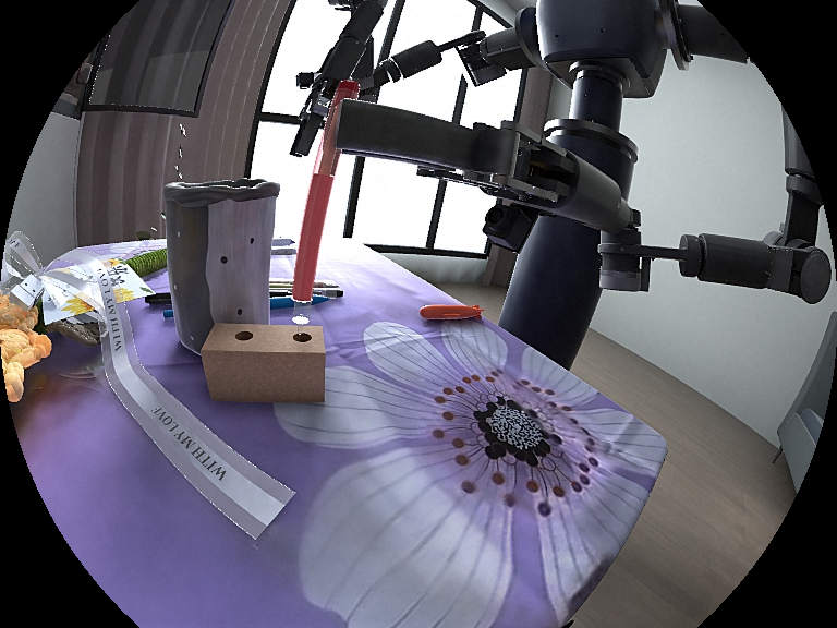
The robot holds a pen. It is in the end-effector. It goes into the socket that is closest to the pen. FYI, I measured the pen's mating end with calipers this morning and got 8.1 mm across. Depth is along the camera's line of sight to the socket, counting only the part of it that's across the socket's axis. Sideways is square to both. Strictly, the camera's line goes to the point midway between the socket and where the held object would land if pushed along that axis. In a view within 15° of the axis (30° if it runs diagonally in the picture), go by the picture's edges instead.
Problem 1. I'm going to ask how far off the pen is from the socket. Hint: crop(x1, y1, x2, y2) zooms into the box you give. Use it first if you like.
crop(260, 250, 370, 360)
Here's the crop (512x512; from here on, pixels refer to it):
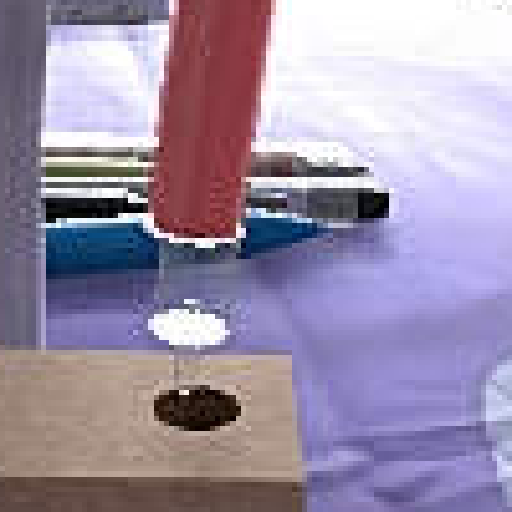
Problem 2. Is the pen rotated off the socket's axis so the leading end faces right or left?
left
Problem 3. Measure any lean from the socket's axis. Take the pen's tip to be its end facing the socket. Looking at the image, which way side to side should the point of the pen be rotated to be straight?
Right
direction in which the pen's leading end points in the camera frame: [-0.25, 0.91, 0.33]
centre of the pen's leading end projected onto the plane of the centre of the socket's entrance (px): (183,392)
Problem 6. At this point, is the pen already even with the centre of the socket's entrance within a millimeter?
yes
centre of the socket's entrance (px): (196,407)
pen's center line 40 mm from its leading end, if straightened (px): (199,27)
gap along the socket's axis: 0.1 mm
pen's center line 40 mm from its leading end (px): (229,28)
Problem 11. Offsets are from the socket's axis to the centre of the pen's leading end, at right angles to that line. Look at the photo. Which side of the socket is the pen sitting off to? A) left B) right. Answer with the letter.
A
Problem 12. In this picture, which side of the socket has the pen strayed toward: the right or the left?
It has strayed toward the left.
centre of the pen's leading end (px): (183,391)
